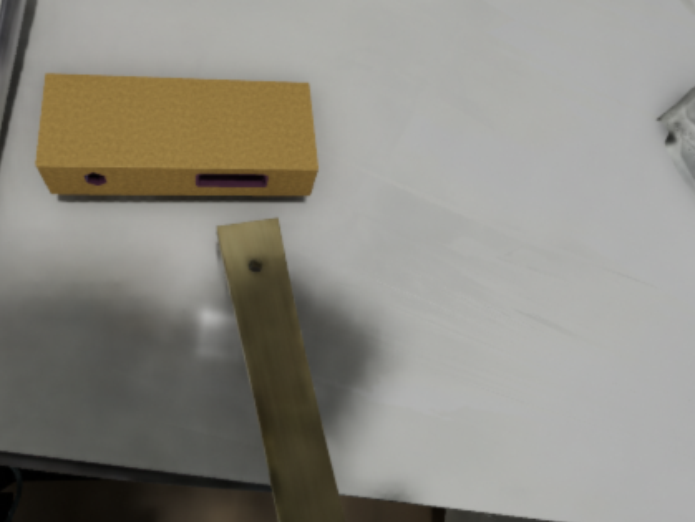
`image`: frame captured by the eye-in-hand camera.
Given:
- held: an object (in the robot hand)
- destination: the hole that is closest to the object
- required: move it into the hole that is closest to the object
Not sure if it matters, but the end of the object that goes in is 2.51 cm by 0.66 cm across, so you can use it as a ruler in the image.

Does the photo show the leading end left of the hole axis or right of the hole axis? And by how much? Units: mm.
right, 5 mm
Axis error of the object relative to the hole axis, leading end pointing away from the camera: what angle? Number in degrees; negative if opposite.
4
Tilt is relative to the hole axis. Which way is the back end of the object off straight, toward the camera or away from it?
Toward the camera, by 4°.
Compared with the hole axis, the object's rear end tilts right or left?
right
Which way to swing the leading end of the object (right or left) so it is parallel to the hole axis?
right
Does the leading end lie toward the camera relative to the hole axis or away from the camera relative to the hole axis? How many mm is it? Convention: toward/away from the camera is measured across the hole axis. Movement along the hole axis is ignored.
away, 3 mm
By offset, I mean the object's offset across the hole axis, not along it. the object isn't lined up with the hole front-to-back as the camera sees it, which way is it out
back, away from the camera
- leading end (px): (247,224)
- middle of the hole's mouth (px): (232,180)
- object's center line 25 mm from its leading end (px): (259,279)
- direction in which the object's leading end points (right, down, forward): [-0.21, -0.90, 0.39]
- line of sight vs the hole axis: 55°
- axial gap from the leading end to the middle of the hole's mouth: 19 mm
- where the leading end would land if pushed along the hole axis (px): (245,184)
